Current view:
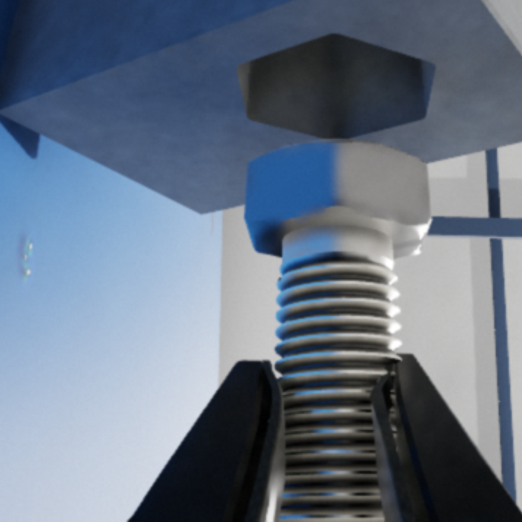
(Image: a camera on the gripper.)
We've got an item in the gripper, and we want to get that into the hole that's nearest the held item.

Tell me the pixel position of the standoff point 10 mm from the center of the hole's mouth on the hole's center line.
(336, 156)

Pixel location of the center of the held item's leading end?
(336, 171)

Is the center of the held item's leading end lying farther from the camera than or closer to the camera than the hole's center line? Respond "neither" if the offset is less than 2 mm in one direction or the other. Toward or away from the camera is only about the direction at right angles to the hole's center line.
Farther

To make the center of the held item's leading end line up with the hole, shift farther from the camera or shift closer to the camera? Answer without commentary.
Closer

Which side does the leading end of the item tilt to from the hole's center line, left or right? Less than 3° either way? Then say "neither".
neither

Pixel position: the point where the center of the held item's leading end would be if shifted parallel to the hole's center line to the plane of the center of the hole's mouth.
(335, 102)

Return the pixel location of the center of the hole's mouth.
(335, 93)

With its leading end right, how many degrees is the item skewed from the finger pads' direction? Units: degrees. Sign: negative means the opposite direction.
+1

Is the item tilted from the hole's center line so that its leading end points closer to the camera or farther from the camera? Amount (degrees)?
Closer, 1°

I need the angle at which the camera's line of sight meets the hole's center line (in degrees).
61°

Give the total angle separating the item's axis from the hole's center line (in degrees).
2°
